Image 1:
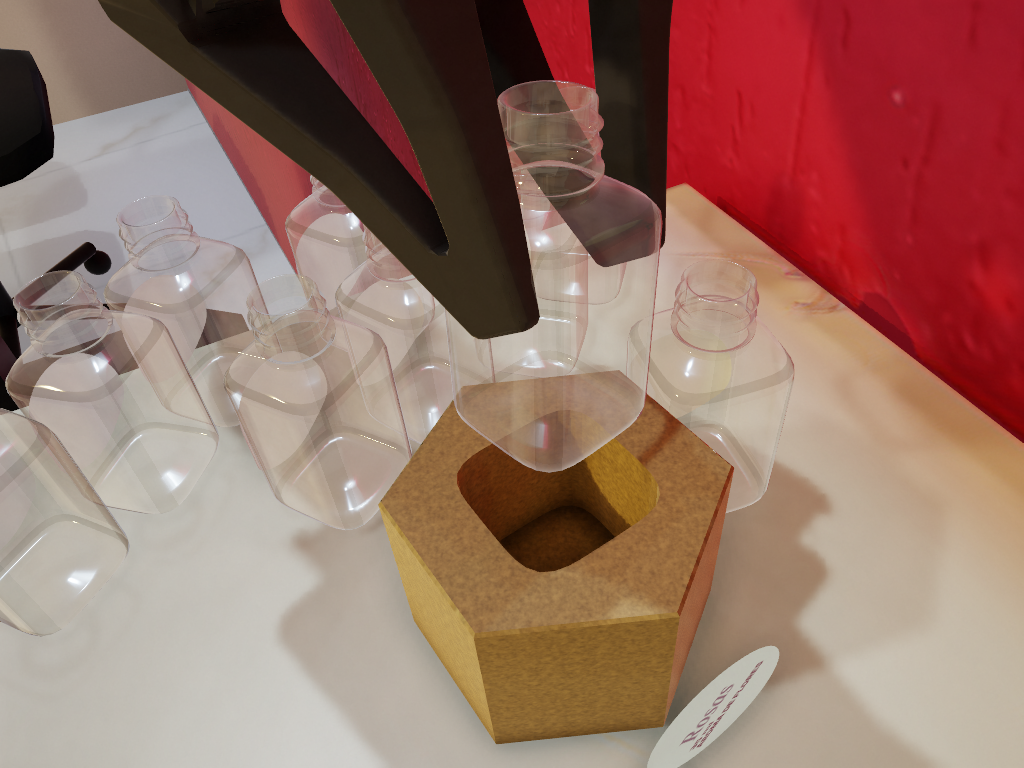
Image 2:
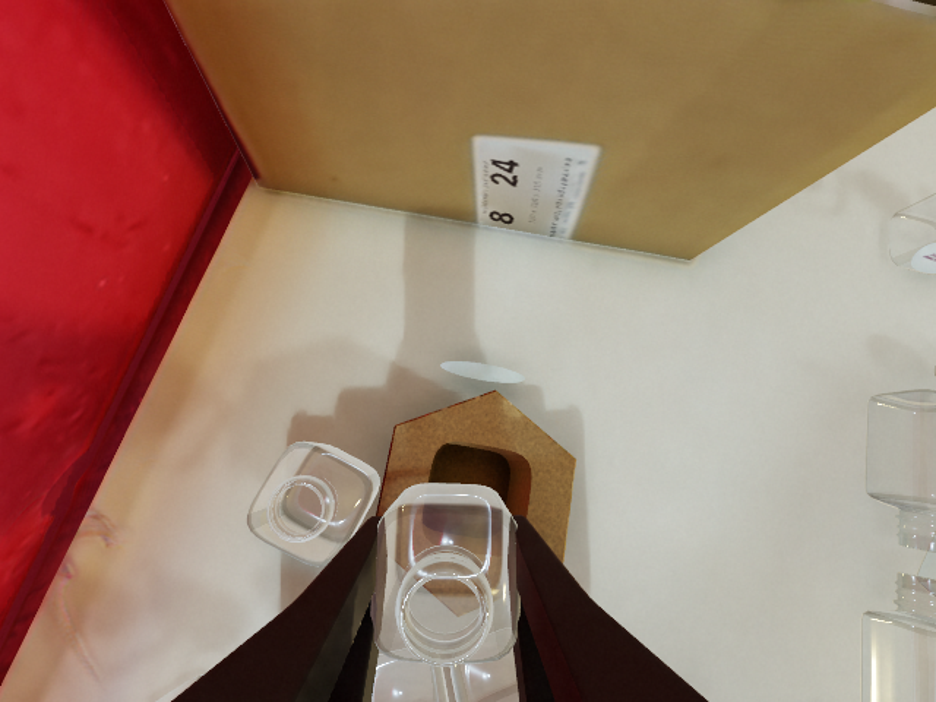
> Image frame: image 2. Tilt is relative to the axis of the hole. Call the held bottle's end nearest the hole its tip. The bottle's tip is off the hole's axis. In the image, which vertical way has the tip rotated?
Up

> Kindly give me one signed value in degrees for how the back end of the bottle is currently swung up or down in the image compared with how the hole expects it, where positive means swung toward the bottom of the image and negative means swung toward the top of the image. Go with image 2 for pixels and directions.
+3°

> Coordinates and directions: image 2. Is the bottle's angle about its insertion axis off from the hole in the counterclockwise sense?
Yes.

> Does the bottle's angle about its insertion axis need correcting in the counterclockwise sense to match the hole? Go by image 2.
No.

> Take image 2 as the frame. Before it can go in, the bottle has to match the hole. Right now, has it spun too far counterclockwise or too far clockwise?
counterclockwise

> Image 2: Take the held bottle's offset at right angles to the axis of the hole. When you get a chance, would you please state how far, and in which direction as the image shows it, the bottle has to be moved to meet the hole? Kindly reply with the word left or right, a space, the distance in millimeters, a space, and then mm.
right 8.6 mm

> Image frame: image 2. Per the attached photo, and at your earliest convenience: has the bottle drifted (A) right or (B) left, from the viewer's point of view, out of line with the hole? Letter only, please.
B

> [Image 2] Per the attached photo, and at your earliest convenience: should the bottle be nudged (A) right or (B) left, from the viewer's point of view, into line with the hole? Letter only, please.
A

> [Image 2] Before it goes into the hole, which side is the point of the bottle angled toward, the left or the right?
It's angled toward the right.

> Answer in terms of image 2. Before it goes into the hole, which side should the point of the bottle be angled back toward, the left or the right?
It should be angled back toward the left.

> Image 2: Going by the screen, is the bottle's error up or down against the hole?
The error is down on the screen.

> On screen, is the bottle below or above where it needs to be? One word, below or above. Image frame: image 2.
below
